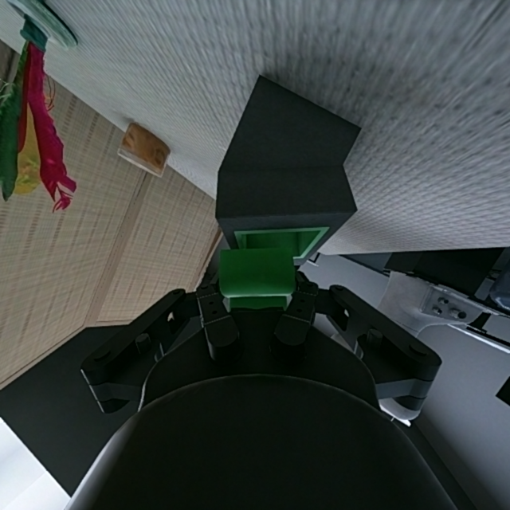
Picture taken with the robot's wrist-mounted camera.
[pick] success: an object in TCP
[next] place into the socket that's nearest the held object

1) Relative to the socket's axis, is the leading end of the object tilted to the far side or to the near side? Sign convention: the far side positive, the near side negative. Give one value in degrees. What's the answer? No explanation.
1
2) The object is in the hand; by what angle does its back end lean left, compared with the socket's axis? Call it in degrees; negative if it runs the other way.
1
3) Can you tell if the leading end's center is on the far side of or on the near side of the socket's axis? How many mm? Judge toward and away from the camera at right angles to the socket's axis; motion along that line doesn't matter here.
Can't tell exactly from this view: probably between 8.0 mm to the far side and 19.0 mm to the far side. A closer look or another angle would help.
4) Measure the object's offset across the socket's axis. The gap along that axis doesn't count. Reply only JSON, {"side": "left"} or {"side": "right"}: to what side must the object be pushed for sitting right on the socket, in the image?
{"side": "right"}
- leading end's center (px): (256, 260)
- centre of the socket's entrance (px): (276, 247)
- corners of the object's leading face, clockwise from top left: (219, 249), (292, 247), (282, 267), (232, 268)
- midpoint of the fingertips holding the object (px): (257, 276)
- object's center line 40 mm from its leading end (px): (257, 299)
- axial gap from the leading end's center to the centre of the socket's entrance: 8.2 mm
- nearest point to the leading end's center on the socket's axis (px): (277, 255)
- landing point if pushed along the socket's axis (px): (256, 252)
